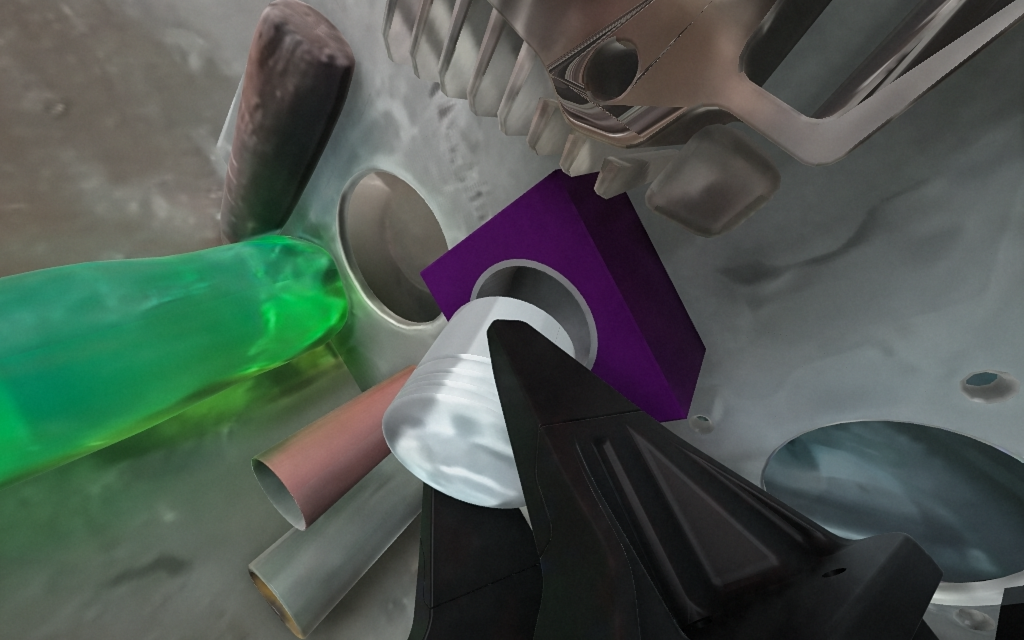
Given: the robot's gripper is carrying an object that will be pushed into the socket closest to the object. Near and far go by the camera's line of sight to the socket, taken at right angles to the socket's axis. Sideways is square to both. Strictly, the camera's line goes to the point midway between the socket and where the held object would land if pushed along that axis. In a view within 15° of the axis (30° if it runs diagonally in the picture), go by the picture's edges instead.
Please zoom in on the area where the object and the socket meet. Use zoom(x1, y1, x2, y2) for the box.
zoom(360, 210, 660, 510)
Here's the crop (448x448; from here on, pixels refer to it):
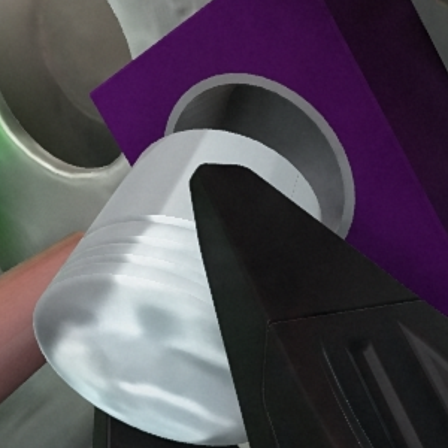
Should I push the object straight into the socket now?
No. Tilt the object's rear end 18 degrees toward the top of the picture and 3 degrees to the far side, pivoting on its leading end. Move the object 2 mm toward the top of the picture and 4 mm to the near side. Then slide it straight in.
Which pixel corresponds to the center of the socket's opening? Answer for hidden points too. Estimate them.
(249, 179)
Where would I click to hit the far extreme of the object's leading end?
(171, 255)
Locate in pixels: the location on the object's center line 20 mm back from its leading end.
(195, 276)
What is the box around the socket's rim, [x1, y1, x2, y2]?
[170, 83, 344, 265]
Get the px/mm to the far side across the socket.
3.3
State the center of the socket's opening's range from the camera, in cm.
12.7 cm
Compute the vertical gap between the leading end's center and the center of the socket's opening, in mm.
9 mm
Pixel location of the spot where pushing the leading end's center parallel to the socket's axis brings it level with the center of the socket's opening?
(243, 194)
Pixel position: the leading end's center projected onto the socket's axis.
(229, 196)
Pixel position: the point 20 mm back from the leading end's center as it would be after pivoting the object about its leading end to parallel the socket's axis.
(169, 257)
